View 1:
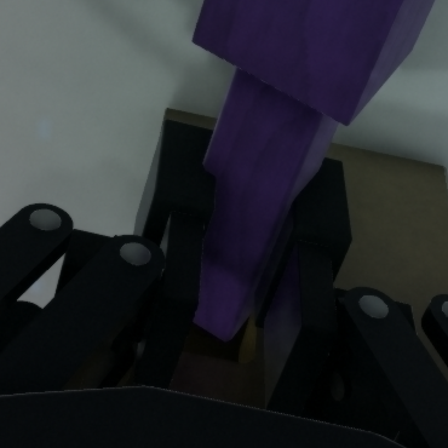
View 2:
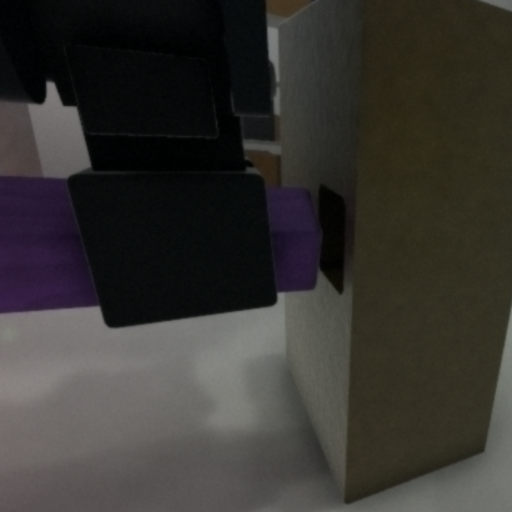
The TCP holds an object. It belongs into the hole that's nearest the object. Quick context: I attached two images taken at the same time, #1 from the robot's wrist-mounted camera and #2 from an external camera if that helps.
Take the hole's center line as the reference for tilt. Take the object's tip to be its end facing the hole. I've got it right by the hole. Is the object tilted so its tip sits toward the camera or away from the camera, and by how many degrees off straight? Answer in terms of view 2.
Tip toward the camera, 3.5°

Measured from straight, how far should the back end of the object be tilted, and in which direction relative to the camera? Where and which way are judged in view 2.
3.5°, toward the camera

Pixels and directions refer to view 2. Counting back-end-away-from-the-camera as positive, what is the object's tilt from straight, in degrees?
3.5 degrees
